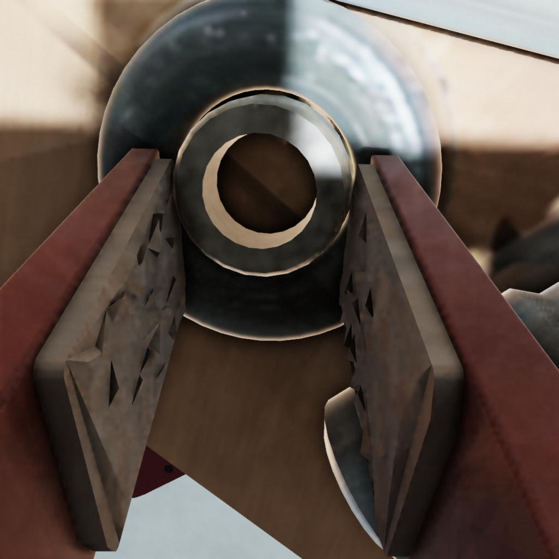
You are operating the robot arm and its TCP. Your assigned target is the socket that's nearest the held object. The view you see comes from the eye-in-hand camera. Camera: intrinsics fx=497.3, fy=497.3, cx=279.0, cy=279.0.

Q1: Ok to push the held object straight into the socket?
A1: Yes. It's lined up and straight, so guide it straight in.

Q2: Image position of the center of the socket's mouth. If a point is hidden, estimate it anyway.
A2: [261, 188]

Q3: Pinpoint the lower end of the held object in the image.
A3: [267, 183]

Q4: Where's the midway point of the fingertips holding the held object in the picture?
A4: [264, 235]

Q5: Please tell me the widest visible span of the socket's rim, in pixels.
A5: 236

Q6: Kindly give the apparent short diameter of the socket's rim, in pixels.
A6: 226

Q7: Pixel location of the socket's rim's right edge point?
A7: [379, 189]

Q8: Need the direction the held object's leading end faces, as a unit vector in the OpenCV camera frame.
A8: [0.09, -0.32, 0.94]

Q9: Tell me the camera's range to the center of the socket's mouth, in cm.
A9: 7.2 cm

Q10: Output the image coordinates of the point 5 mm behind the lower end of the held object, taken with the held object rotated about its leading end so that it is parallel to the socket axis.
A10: [262, 189]

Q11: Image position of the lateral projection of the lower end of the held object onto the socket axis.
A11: [259, 191]

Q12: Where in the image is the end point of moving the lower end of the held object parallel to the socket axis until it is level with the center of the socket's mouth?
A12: [269, 180]
